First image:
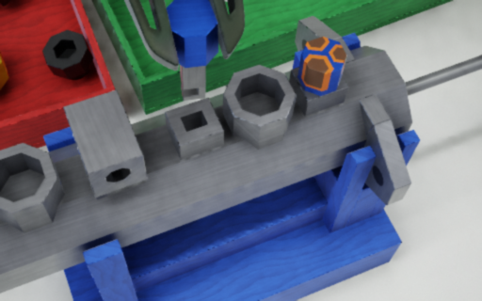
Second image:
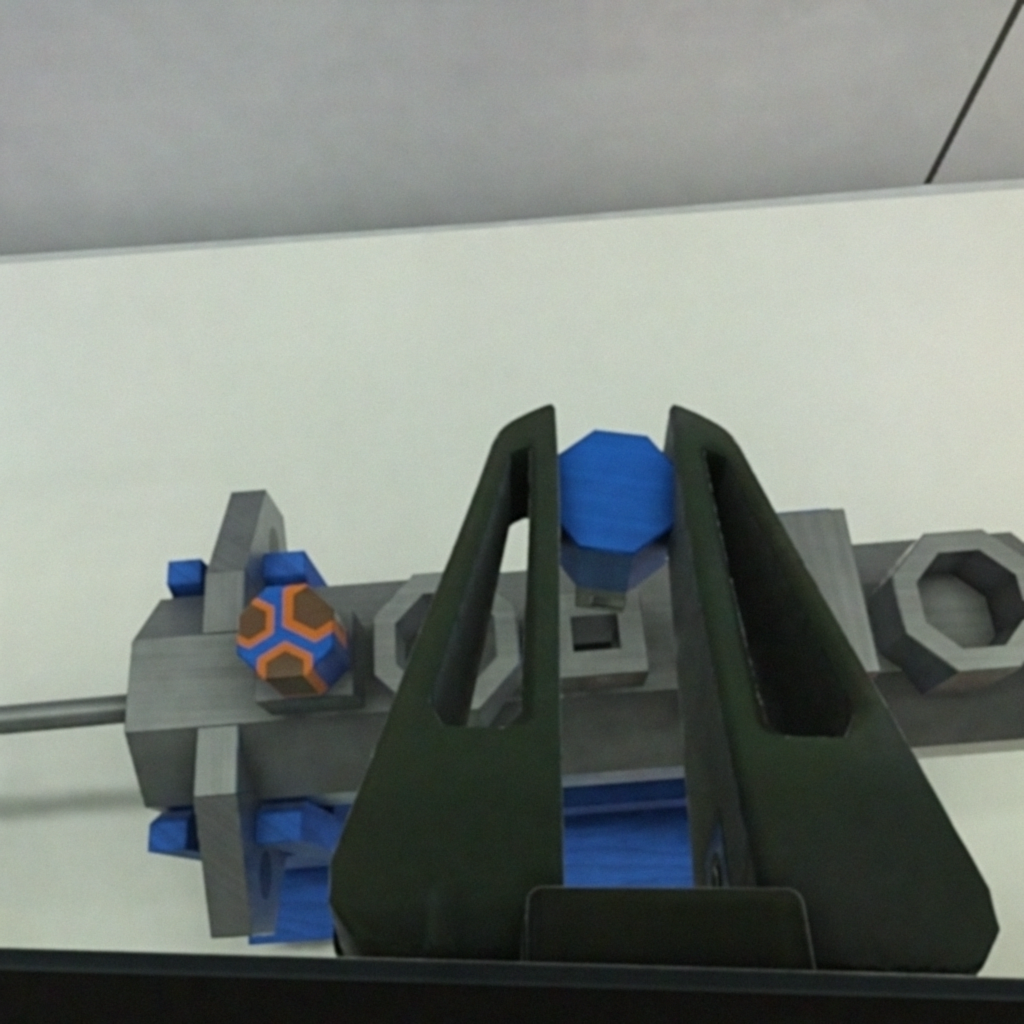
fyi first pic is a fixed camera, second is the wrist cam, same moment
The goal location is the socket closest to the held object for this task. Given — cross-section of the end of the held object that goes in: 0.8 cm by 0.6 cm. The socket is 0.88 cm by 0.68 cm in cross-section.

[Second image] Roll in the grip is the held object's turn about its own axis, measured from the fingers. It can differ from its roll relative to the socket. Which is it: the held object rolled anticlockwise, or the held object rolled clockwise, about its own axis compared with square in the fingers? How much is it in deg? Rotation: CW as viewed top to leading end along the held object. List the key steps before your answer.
Across its leading end, its midline runs from [576, 589] to [626, 596]
Square in the fingers, that would run from [576, 592] to [626, 593]
So it's rolled about 7° clockwise
Final answer: Clockwise, 7°

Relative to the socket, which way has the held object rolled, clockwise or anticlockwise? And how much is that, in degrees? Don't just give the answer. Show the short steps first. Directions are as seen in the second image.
Across its leading end, its midline runs from [576, 589] to [626, 596]
Matched to the socket, that would run from [576, 595] to [626, 590]
So it's rolled about 13° clockwise
Final answer: Clockwise, 13°

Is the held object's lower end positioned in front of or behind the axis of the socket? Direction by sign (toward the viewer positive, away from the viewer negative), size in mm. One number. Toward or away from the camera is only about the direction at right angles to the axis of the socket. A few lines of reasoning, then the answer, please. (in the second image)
The second image: leading end at [601, 593], socket at [595, 632]
The first image: leading end at [193, 92], socket at [194, 120]
Let g be the gap along the axis, d the offset away from the second image's camera, and s the offset to the right in the second image
s ≈ 0.0 mm
In the second image it looks 6.4 mm out along the axis: 0.27 g + 0.96 d = 6.4
In the first image it looks 9.9 mm out along the axis: 0.51 g - 0.86 d - 0.07 s = 9.9
Solving: g = 20.8 mm, d = 0.8 mm
Final answer: -0.8

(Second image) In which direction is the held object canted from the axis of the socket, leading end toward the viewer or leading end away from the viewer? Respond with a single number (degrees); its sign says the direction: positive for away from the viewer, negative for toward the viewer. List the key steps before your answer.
Leading end at [601, 593]
30 mm back along its center line: [609, 525]
If it were straight, that would be at [612, 523]
The difference has a component of 2.9 px toward the viewer
At about 6.94 px/mm, that's 2.9 / 6.94 = 0.4 mm
Its top leans asin(0.4 / 30) = 1° that way, so its leading end points away from the viewer
Final answer: +1
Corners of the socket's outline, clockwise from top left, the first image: [180, 117], [201, 110], [208, 124], [186, 131]
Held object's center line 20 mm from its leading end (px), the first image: [192, 59]
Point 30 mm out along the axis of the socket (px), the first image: [192, 76]
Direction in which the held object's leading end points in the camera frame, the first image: [-0.05, 0.48, 0.87]
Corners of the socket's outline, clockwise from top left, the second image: [569, 616], [617, 612], [621, 648], [573, 652]
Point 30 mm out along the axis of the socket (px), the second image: [603, 578]
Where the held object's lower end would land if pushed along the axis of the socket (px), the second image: [595, 628]
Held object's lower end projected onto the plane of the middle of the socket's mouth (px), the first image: [194, 122]

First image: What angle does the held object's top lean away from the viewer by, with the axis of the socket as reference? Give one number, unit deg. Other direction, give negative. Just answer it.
+1

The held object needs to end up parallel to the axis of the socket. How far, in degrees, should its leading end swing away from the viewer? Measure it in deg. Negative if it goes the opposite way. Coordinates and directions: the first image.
+1
